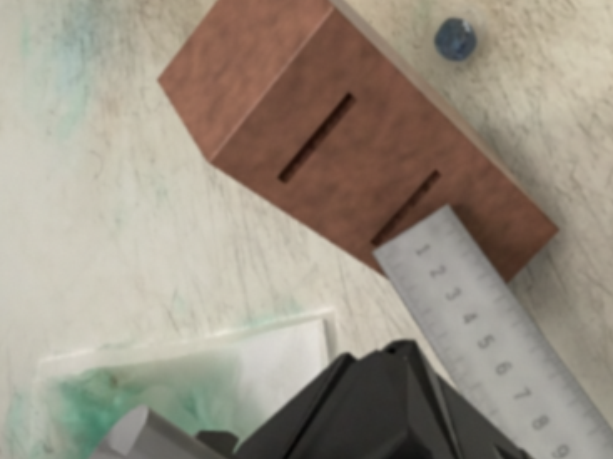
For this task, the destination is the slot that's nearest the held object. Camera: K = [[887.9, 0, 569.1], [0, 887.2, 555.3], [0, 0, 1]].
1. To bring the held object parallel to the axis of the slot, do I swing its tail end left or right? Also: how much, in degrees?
1 degree right

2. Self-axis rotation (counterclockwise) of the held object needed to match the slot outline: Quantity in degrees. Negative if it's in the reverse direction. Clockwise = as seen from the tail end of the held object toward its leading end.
18

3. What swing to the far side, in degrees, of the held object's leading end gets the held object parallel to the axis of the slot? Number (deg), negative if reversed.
-5

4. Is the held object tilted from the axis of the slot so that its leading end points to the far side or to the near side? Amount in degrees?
5 degrees to the far side

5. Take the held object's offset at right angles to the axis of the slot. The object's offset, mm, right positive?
-2.3 mm

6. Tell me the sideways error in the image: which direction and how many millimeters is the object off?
Left, 2.3 mm

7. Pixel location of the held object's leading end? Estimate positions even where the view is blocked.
(410, 229)

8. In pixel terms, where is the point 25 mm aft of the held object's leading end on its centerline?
(446, 283)

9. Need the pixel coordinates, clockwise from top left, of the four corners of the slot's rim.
(435, 168), (442, 175), (377, 247), (369, 242)

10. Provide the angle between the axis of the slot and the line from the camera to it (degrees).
44

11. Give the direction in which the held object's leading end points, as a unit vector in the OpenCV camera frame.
[-0.47, -0.75, 0.47]

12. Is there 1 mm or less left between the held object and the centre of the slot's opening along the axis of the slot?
No

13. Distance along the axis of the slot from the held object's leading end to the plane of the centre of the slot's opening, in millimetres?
6.8 mm

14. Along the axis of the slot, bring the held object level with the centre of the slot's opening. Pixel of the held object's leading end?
(399, 214)
